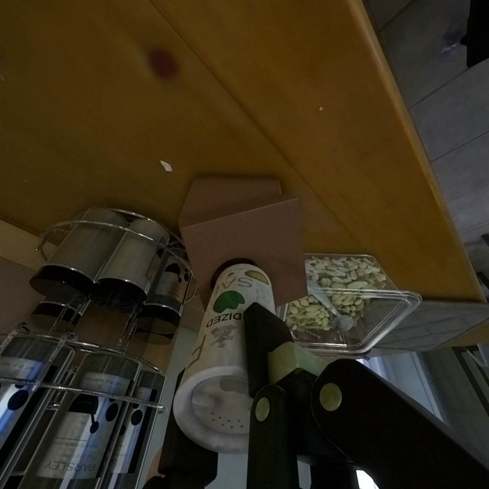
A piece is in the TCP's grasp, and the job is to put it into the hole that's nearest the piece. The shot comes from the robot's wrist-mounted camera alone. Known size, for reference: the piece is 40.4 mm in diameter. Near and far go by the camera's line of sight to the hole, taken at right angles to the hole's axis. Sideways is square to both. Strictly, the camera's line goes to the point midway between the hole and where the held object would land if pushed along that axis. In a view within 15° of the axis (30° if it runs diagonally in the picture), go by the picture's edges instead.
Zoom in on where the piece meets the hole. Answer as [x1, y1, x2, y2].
[150, 170, 400, 420]
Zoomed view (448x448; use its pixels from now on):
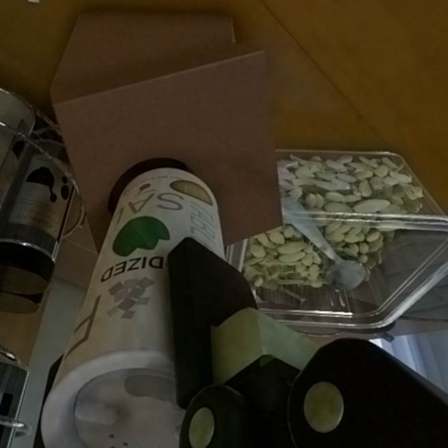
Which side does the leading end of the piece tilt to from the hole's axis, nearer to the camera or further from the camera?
Further
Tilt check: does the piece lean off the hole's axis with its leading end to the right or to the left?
Right
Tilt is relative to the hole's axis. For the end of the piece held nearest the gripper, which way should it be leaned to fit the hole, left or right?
right
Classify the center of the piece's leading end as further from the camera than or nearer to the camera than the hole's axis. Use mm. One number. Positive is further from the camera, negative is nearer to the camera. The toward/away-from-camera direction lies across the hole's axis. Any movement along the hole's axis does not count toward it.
1.3
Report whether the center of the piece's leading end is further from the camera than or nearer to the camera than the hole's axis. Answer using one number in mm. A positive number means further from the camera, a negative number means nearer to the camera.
1.3
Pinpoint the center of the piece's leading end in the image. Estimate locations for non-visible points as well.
(167, 212)
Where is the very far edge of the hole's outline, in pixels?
(177, 237)
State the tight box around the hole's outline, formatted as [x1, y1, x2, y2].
[107, 157, 202, 246]
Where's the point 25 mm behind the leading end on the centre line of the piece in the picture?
(164, 246)
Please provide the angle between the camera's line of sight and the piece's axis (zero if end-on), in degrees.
28
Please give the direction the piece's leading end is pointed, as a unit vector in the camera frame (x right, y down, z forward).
[0.04, -0.29, 0.96]
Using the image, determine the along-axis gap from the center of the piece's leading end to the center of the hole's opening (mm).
8.4
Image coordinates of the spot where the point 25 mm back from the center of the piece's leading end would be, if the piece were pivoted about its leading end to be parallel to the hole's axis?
(188, 246)
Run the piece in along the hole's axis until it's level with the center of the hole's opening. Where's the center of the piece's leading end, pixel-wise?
(162, 203)
